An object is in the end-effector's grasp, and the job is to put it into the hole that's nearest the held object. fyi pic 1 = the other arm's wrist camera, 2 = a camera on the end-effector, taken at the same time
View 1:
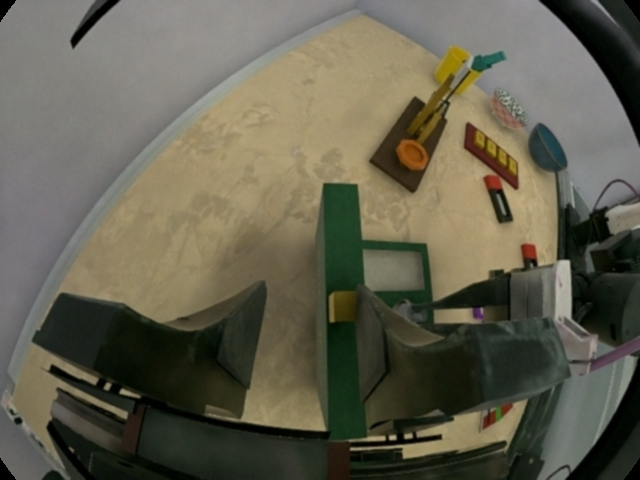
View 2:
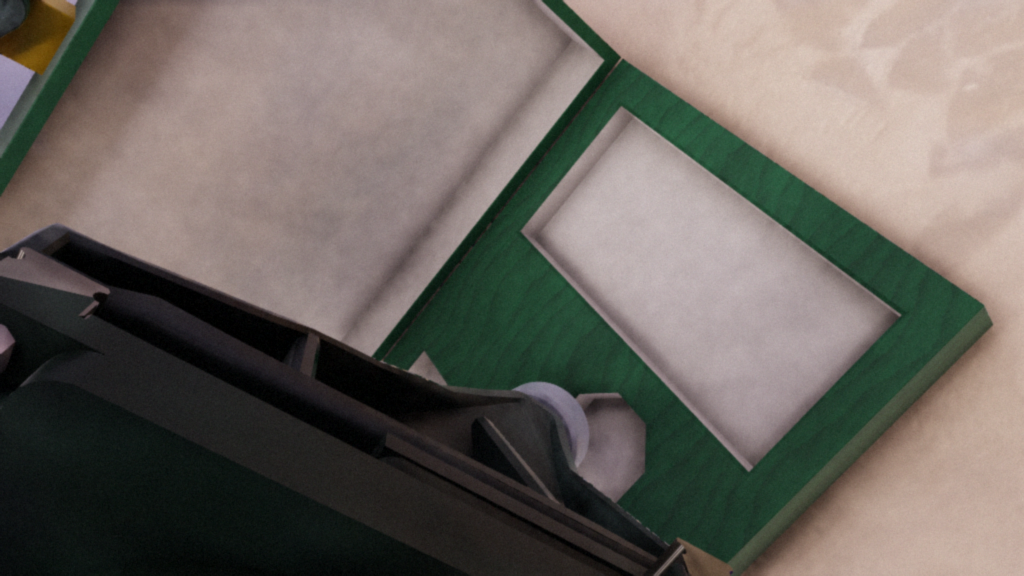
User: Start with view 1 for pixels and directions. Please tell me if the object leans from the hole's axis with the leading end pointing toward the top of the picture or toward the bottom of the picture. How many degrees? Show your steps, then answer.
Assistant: Leading end at (403, 315)
20 mm back along its center line: (418, 315)
If it were straight, that would be at (412, 314)
The difference has a component of 1.8 px toward the bottom of the picture
At about 0.93 px/mm, that's 1.8 / 0.93 = 1.9 mm
Its rear end leans asin(1.9 / 20) = 5° that way, so its leading end points toward the top of the picture
So: 5° up
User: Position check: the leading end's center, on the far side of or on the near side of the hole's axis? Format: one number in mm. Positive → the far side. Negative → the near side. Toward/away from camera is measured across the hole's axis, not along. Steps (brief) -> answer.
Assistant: View 1: leading end at (403, 315), hole at (404, 311)
View 2: leading end at (542, 430), hole at (594, 447)
Let g be the gap along the axis, d the offset away from view 1's camera, and s the offset downward in view 1
s ≈ 3.8 mm
In view 1 it looks -1.5 mm out along the axis: 0.51 g + 0.86 d - 0.01 s = -1.5
In view 2 it looks 14.0 mm out along the axis: 0.52 g - 0.72 d + 0.46 s = 14.0
Solving: g = 11.6 mm, d = -8.6 mm
So: -8.6
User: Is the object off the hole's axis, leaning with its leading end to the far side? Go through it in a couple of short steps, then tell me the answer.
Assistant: Leading end at (403, 315)
20 mm back along its center line: (418, 315)
If it were straight, that would be at (412, 314)
The difference has a component of 6.4 px to the far side
At about 0.77 px/mm, that's 6.4 / 0.77 = 8.3 mm
Its rear end leans asin(8.3 / 20) = 25° that way, so its leading end points to the near side
So: No
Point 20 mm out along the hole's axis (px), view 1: (413, 310)
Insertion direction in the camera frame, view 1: [-0.23, 0.30, 0.93]
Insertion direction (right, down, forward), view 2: [0.59, 0.27, 0.76]
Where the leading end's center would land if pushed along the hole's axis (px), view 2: (566, 435)
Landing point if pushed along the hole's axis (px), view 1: (398, 315)
